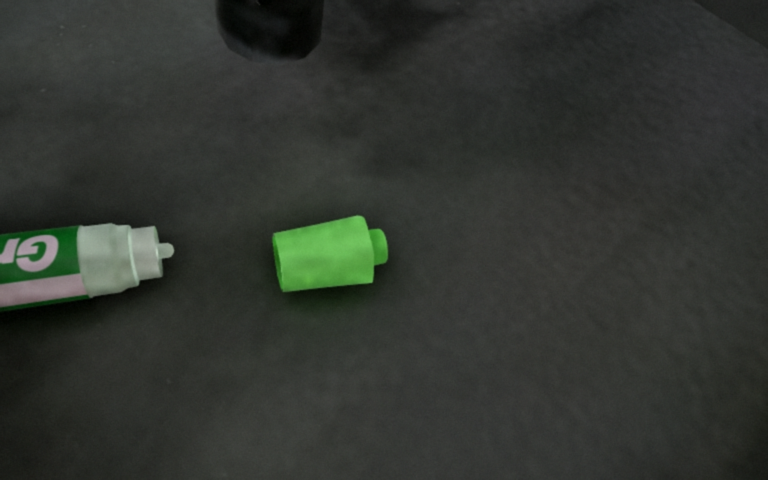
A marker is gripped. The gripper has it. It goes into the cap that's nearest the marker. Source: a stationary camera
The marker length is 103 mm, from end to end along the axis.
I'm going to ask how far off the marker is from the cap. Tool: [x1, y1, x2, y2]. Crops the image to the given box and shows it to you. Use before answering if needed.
[0, 0, 430, 430]
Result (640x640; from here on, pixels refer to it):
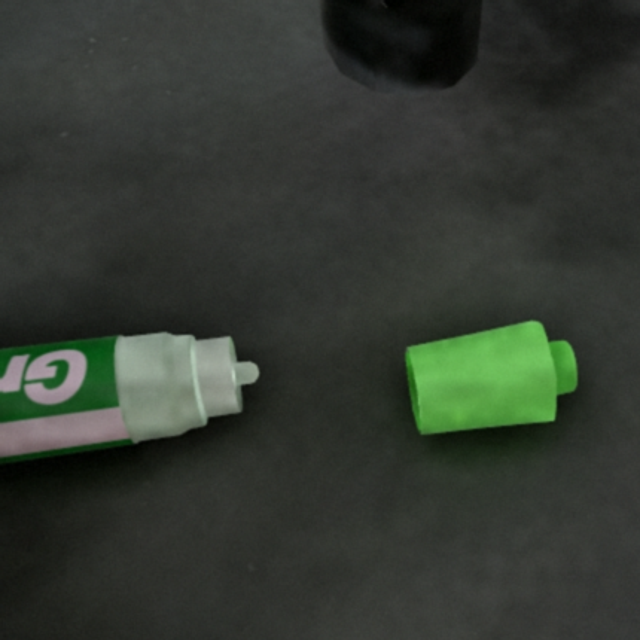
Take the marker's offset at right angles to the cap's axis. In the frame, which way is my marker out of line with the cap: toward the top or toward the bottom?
top
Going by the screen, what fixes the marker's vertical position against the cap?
Bring it lower
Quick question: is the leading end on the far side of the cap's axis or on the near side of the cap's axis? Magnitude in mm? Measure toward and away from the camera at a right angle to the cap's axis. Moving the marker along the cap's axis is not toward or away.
Can't tell exactly from this view: somewhere between 3.0 mm to the far side and 15.0 mm to the far side. I'd look again from closer, or from another side.
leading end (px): [259, 371]
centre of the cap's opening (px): [413, 391]
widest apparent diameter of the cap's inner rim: 80 px
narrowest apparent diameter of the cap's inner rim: 7 px
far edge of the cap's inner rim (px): [410, 390]
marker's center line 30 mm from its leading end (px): [59, 397]
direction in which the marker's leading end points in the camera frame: [0.95, -0.13, 0.29]
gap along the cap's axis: 24.4 mm
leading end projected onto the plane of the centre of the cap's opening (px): [404, 349]
